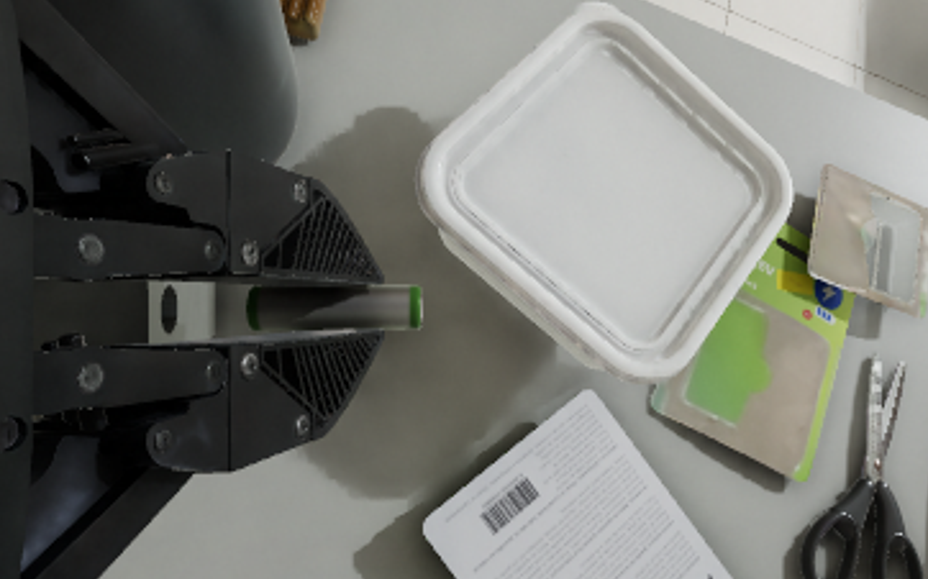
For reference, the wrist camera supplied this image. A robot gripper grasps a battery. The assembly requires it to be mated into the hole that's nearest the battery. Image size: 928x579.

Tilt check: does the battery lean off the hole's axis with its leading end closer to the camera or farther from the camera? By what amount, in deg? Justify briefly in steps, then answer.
If it were straight, the battery would be seen about 79° from end-on
It's seen about 75° from end-on
Its tail end leans 79 - 75 = 4° closer to the camera, so its leading end points farther from the camera
Answer: 4° farther
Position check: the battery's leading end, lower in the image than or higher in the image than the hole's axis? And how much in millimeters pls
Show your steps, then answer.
Leading end at (248, 308), hole at (169, 309)
Gap along the axis ≈ 21.7 mm
Pushed straight in, it lands at (163, 308)
Its miss has a component of 0.8 px up in the image
Scale that way ≈ 3.4 px/mm
Offset = 0.8 / 3.4 = 0.2 mm
Answer: 0.2 mm higher
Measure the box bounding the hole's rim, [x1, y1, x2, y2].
[160, 284, 177, 334]
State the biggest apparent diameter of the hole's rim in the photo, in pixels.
50
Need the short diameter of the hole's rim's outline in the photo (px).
17
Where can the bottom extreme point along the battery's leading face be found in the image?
(248, 330)
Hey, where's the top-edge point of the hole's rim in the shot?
(170, 284)
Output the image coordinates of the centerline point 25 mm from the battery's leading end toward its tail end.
(337, 307)
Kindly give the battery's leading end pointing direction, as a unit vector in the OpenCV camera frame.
[-0.97, 0.00, -0.26]
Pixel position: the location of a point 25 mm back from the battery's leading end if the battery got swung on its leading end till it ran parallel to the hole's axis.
(338, 308)
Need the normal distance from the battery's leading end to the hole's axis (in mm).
4.9
